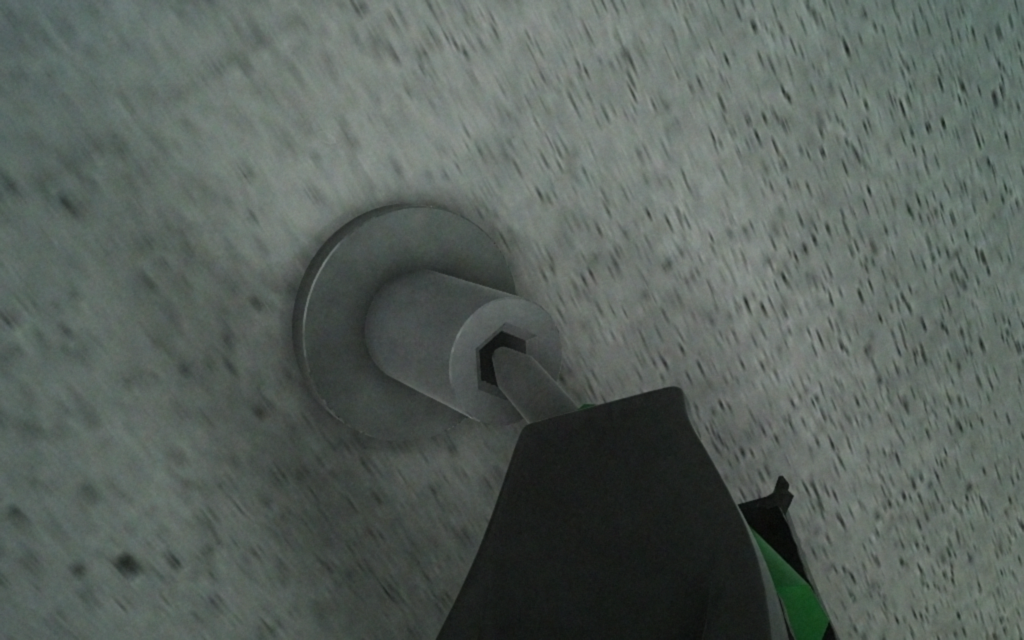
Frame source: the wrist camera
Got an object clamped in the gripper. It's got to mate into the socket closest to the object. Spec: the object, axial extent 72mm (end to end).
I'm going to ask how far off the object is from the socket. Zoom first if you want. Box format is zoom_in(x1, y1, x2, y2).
zoom_in(390, 220, 610, 440)
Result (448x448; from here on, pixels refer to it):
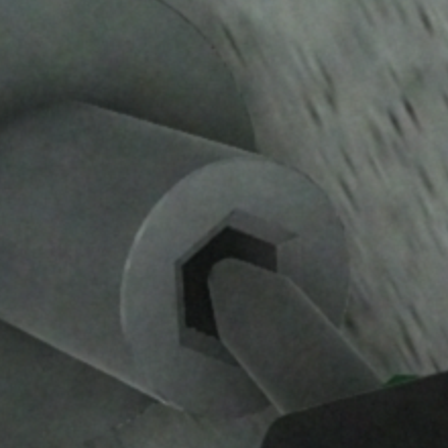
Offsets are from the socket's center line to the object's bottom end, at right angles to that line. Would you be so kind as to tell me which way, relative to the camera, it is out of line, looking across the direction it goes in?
Toward the camera
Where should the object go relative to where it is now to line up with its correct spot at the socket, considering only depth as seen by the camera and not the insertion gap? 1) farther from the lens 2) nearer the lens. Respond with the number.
1
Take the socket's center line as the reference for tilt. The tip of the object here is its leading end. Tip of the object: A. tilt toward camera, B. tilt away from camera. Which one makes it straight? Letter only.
A
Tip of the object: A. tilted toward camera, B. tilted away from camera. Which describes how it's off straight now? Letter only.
B
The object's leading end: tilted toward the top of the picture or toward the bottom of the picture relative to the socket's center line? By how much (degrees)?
15° up
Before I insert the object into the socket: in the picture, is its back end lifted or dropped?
Dropped
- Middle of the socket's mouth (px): [240, 290]
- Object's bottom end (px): [225, 274]
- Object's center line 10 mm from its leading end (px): [275, 332]
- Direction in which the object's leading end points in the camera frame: [-0.38, -0.40, 0.83]
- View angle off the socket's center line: 34°
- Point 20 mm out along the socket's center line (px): [380, 345]
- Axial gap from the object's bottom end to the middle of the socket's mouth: 6 mm
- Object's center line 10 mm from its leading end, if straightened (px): [294, 301]
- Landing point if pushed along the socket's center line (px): [186, 259]
